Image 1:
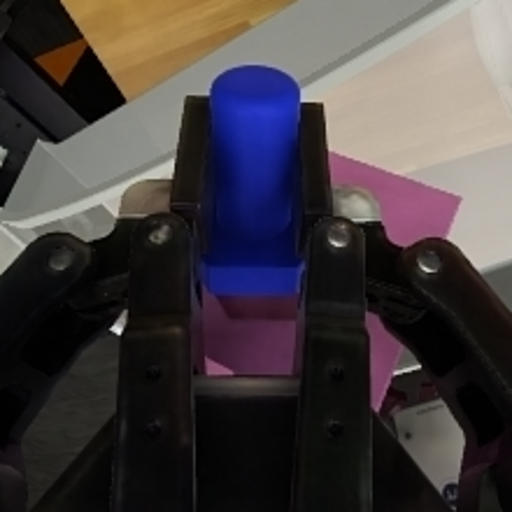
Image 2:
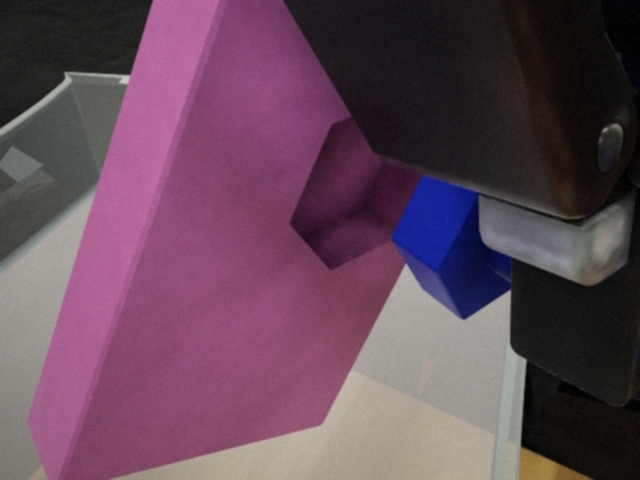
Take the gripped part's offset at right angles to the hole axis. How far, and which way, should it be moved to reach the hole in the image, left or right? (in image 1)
4.7 mm right
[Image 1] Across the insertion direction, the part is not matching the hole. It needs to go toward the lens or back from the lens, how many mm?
Back from the lens, 10.9 mm.
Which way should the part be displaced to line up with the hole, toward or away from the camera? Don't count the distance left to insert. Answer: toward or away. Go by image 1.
away
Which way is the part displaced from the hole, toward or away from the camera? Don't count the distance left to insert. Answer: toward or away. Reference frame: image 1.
toward
